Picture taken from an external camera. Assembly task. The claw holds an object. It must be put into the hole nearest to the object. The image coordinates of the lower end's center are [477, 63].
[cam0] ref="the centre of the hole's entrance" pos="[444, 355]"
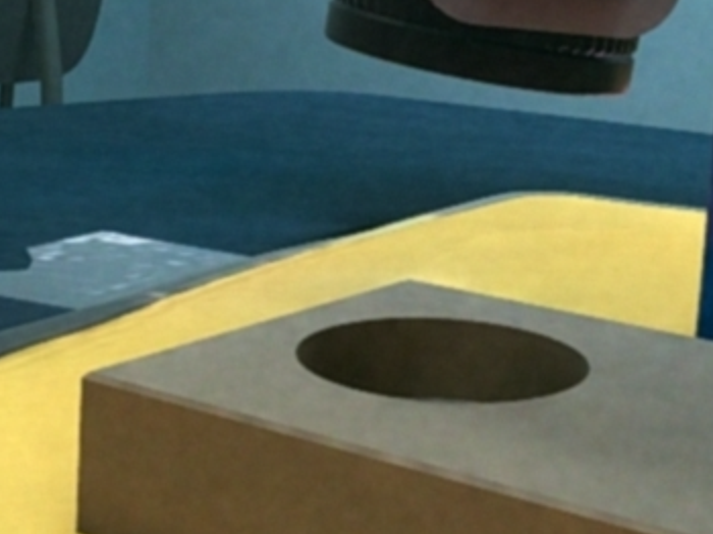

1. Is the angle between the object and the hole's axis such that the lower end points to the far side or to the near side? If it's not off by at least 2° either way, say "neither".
Far side
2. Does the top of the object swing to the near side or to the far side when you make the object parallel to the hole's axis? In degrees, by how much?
Far side, 3.2°
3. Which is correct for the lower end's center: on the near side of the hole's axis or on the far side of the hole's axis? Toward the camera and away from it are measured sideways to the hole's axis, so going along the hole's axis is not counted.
Near side
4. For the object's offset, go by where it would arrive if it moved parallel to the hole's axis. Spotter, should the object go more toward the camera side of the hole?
No
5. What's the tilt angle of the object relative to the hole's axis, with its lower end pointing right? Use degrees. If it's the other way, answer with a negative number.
-5.8
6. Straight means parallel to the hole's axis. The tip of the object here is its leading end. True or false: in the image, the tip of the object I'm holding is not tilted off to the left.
False
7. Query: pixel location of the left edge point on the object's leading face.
[324, 34]
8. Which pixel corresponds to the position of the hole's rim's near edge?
[440, 402]
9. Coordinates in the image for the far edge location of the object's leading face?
[479, 48]
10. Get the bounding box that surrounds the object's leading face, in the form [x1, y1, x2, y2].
[323, 32, 626, 98]
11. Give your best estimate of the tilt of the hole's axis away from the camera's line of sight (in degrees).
73.6°
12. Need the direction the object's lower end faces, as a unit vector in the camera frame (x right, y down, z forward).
[-0.20, 0.96, 0.19]
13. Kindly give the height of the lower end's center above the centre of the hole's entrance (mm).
33.1 mm
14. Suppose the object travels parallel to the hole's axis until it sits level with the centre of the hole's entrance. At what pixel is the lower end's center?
[452, 387]
